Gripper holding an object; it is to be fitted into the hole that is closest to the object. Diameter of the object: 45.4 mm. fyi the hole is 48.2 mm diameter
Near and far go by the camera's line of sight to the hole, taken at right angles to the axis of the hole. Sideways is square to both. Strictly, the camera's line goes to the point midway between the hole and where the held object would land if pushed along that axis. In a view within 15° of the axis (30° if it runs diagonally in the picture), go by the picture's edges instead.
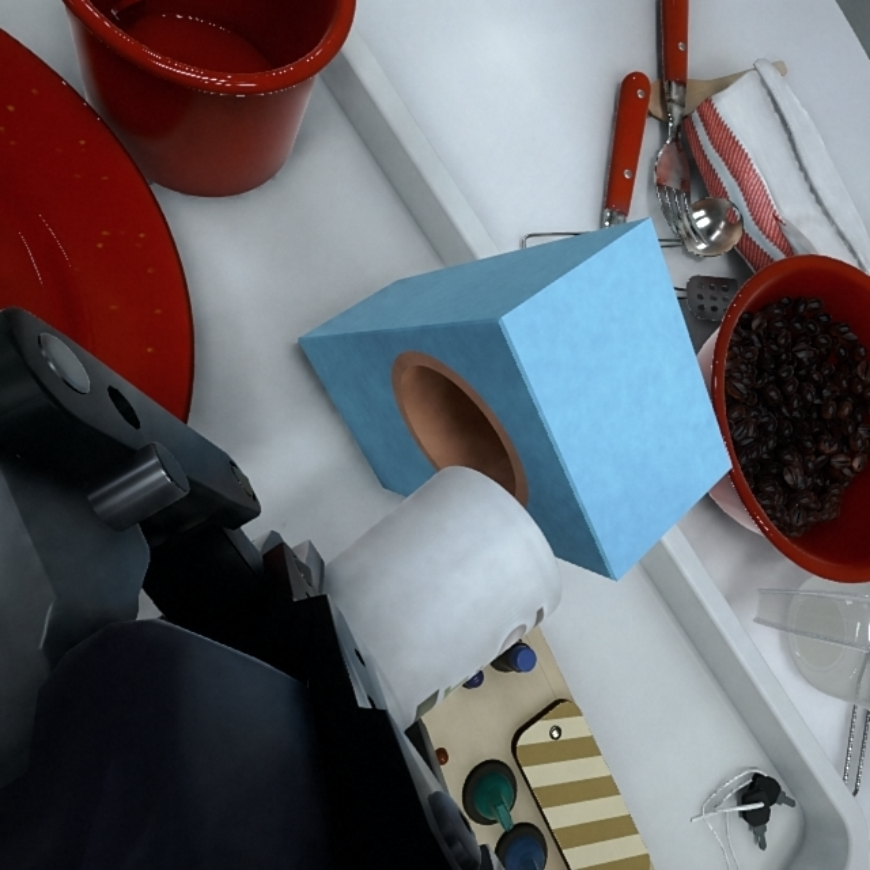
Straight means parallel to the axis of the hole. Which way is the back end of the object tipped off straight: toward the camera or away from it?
The back end is tipped toward the camera.

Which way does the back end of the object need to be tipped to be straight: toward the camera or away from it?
The back end needs to be tipped away from the camera.

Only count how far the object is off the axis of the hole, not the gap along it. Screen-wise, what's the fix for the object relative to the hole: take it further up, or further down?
Take it further up on the screen.

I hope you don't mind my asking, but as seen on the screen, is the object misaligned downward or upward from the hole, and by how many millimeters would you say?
Downward, 28 mm

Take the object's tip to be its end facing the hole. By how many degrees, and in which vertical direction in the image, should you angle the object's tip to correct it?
2° up

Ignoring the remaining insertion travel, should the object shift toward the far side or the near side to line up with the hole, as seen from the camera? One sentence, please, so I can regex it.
It should shift toward the far side.
